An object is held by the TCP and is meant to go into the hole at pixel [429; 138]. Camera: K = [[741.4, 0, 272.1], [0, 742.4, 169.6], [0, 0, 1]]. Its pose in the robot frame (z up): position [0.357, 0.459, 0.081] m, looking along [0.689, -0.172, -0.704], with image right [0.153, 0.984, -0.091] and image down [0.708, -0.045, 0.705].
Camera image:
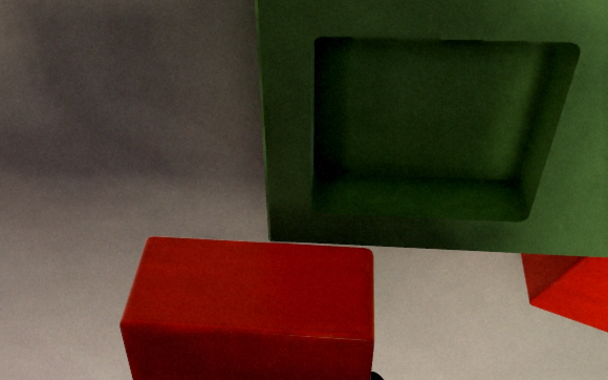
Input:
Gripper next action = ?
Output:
Tilt the object's tail end 4.5° away from the camera, pivoting on its leading end. Shift the object 23.8 mm right and 20.7 mm towards the camera. Then guide it straight in.
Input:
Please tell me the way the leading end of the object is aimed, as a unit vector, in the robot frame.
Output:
[0.08, -0.01, -1.00]
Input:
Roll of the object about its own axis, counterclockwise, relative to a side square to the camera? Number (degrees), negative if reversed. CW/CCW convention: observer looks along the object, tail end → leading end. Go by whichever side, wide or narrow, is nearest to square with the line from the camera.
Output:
6.6
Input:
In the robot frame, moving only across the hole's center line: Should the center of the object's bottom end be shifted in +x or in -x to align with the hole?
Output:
-x
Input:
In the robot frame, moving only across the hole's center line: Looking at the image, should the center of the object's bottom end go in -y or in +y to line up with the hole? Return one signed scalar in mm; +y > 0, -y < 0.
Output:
25.9
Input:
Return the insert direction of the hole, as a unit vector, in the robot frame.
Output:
[0.00, 0.00, -1.00]
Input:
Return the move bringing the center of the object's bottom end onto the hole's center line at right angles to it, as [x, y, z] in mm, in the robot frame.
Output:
[-18.1, 25.9, 0.0]
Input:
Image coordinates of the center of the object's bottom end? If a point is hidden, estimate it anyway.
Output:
(261, 312)
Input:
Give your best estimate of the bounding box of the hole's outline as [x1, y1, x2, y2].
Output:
[310, 36, 583, 222]
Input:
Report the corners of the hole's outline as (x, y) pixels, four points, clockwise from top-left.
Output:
(311, 36), (583, 42), (527, 222), (310, 212)
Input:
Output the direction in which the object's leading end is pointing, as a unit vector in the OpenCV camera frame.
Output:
[0.10, -0.65, 0.76]
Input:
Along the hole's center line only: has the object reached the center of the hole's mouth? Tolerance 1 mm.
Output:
no
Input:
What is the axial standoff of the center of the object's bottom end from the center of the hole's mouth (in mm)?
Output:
17.0 mm
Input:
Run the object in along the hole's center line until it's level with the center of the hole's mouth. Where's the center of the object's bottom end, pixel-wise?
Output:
(271, 226)
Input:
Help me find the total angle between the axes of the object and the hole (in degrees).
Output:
4.5°
